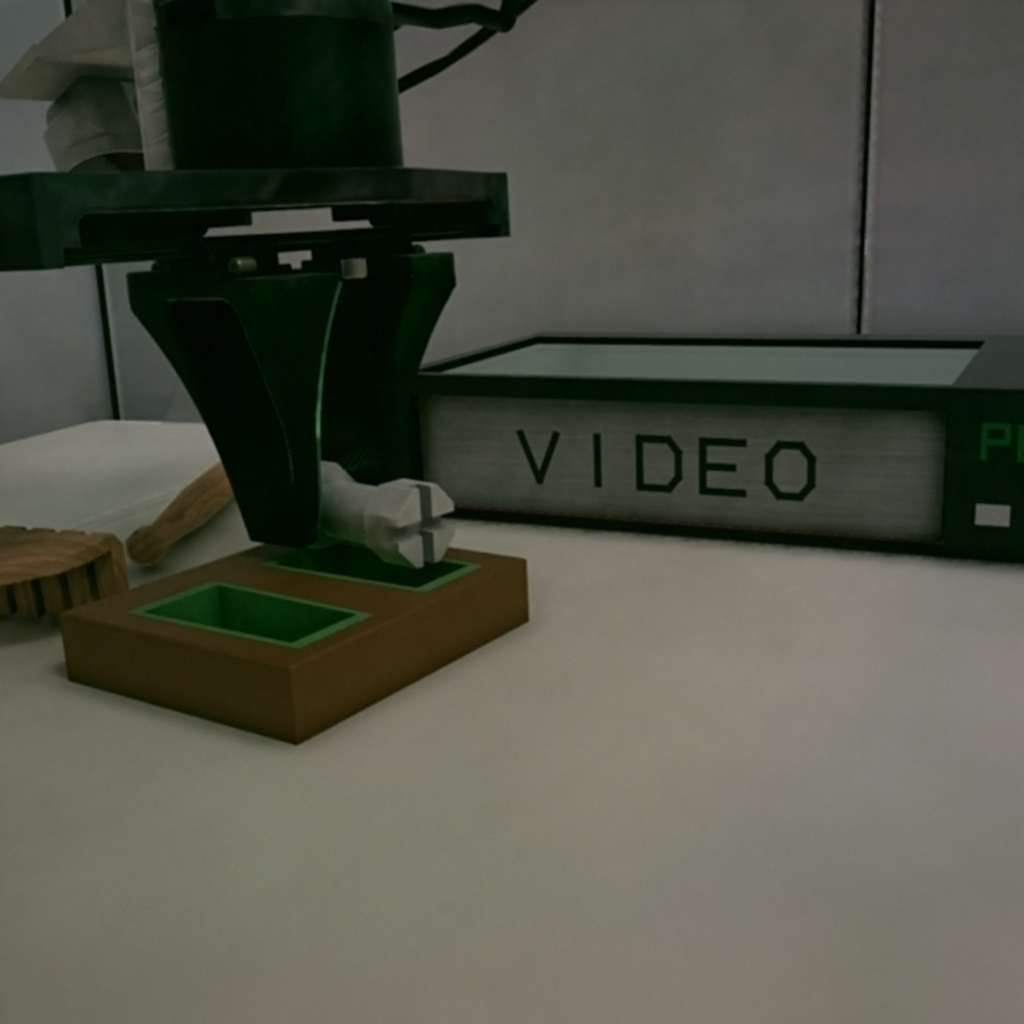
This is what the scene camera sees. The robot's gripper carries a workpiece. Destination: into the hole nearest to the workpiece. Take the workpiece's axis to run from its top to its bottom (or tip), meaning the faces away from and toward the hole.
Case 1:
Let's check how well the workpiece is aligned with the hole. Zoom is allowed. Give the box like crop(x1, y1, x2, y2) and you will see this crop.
crop(220, 360, 570, 710)
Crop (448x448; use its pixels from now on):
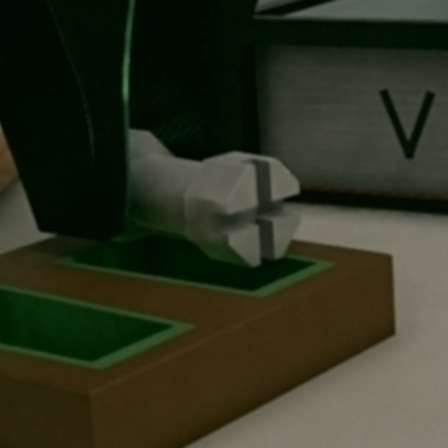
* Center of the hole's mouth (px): (194, 261)
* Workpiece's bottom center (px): (190, 249)
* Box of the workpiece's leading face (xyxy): [102, 227, 279, 272]
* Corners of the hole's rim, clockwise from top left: (69, 261), (146, 234), (321, 261), (248, 293)
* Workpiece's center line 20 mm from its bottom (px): (183, 154)
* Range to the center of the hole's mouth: 32.0 cm
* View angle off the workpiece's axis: 74°
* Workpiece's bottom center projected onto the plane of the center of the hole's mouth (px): (190, 251)
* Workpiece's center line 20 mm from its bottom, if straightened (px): (183, 154)
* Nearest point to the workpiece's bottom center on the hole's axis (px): (194, 259)
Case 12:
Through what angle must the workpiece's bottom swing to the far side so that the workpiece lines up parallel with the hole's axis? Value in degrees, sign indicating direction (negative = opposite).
0
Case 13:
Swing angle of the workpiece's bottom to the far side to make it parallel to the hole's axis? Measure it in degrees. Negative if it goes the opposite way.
0
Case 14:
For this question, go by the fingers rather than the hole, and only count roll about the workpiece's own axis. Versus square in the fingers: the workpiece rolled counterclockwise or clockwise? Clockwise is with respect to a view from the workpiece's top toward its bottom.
Clockwise
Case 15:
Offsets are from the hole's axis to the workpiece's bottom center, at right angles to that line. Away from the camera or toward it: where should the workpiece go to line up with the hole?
Toward it
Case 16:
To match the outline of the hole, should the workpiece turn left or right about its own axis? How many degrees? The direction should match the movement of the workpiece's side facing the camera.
Right, 7°
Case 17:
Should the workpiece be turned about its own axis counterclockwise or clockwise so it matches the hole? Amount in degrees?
Counterclockwise, 7°
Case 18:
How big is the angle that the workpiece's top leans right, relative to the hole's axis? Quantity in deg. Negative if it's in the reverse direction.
0
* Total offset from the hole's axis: 8 mm
